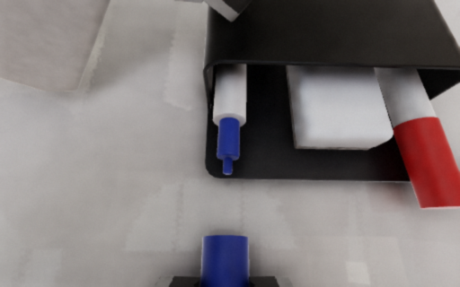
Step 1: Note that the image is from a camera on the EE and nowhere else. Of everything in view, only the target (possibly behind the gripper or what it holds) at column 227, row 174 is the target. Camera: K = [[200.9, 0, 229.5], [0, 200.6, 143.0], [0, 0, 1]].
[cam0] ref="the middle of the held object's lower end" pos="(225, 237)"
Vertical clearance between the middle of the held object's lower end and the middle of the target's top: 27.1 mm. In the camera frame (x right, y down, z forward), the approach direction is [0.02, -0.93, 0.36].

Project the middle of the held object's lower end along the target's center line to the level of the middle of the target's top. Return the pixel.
(227, 173)

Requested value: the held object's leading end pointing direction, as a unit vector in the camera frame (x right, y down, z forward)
[0.01, -0.86, 0.50]

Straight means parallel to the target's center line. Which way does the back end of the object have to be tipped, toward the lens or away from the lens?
Away from the lens

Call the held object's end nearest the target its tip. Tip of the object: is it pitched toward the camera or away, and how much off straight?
Away, 8.9°

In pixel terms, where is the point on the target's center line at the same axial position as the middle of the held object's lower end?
(226, 237)

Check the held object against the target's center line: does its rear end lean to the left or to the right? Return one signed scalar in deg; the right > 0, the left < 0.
0.5

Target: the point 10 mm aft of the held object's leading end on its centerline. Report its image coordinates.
(225, 265)

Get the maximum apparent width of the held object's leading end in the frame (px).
46 px

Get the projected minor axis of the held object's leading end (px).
5 px

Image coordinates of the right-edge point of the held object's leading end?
(248, 237)
